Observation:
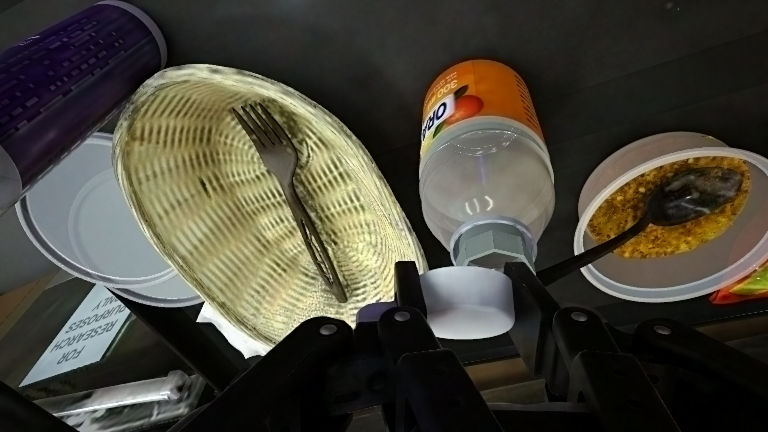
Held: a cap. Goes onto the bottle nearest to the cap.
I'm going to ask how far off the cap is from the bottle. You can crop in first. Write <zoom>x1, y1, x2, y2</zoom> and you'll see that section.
<zoom>320, 140, 580, 400</zoom>
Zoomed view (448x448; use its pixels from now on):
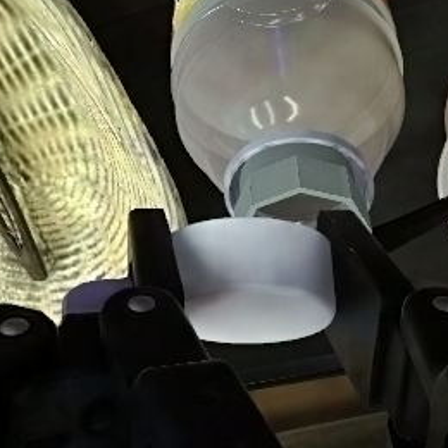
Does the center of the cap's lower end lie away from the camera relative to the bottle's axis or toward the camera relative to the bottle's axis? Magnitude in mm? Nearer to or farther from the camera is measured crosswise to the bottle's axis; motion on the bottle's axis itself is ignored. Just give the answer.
Toward, 11 mm
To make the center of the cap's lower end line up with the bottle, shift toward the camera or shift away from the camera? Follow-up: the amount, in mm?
Away, 11 mm
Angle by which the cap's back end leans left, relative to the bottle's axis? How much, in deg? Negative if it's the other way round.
+3
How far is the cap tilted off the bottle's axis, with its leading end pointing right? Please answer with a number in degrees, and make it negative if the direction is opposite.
+3
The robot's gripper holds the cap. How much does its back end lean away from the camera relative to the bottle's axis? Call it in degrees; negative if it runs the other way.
+21
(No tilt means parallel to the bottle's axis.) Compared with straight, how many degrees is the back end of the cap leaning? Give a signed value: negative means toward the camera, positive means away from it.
+21°
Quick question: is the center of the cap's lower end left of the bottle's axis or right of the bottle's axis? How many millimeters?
Left, 12 mm
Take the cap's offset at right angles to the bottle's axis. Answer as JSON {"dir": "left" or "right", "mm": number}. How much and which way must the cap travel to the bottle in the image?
{"dir": "right", "mm": 12}
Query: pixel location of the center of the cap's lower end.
(243, 251)
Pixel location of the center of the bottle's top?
(303, 237)
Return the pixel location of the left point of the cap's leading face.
(158, 254)
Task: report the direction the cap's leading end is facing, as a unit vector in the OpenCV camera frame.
[0.05, -0.87, 0.50]
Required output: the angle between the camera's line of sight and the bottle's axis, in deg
46°
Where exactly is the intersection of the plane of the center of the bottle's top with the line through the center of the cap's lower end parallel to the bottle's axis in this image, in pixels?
(240, 206)
